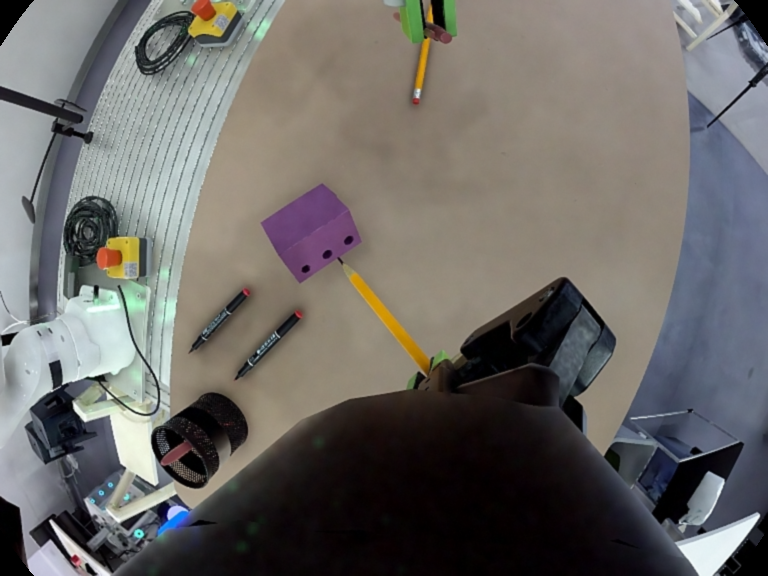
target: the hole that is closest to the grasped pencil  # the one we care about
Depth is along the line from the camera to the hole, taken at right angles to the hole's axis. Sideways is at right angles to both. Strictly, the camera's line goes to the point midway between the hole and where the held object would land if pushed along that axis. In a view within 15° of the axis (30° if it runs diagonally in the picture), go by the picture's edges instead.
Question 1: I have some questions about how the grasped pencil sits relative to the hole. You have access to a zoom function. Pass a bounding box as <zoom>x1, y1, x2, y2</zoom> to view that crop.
<zoom>270, 210, 370, 310</zoom>
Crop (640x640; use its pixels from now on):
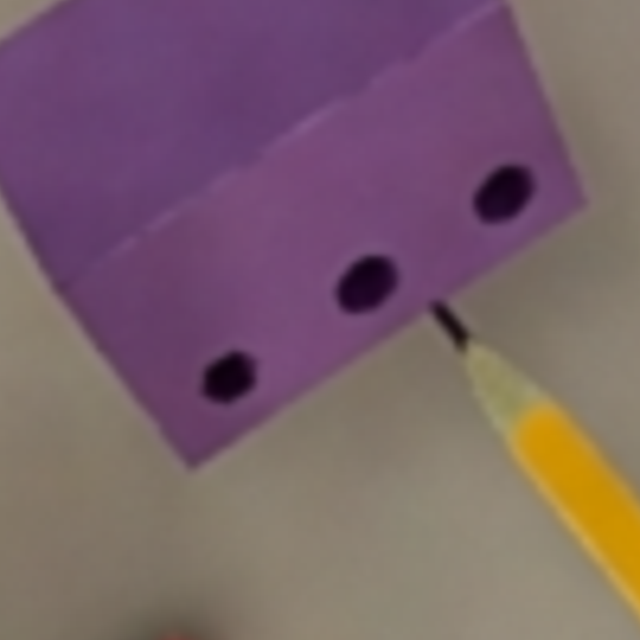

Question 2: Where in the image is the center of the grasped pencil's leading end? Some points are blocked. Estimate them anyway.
(434, 303)

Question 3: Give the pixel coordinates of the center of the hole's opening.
(368, 284)

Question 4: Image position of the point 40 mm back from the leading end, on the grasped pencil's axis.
(600, 508)

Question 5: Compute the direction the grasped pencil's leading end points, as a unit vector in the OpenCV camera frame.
[-0.55, -0.62, 0.56]

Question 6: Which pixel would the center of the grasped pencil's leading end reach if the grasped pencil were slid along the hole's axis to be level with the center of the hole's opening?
(404, 266)

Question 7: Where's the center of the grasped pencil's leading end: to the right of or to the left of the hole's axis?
right

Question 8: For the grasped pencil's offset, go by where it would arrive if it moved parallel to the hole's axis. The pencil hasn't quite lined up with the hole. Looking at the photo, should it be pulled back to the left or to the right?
It should be pulled back to the left.
